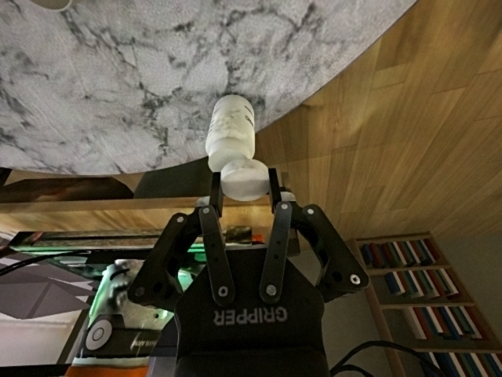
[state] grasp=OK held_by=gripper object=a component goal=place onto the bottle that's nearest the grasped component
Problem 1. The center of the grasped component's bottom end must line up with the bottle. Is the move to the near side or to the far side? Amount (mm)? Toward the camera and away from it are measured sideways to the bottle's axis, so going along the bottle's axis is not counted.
Near side, 1.2 mm
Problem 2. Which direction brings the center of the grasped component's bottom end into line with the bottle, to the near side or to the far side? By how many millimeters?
Near side, 1.2 mm
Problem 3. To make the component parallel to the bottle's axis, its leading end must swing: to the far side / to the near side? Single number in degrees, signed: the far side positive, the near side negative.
0
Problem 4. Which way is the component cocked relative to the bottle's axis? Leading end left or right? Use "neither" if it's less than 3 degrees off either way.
neither
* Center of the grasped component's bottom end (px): [245, 176]
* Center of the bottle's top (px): [229, 165]
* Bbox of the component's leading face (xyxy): [220, 158, 269, 191]
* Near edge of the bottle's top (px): [229, 148]
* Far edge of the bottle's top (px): [228, 178]
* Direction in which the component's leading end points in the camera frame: [-0.03, -0.78, 0.62]
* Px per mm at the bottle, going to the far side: 0.7
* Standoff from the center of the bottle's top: 12.6 mm
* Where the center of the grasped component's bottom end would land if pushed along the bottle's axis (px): [245, 167]
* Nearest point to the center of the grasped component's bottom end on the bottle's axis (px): [228, 174]
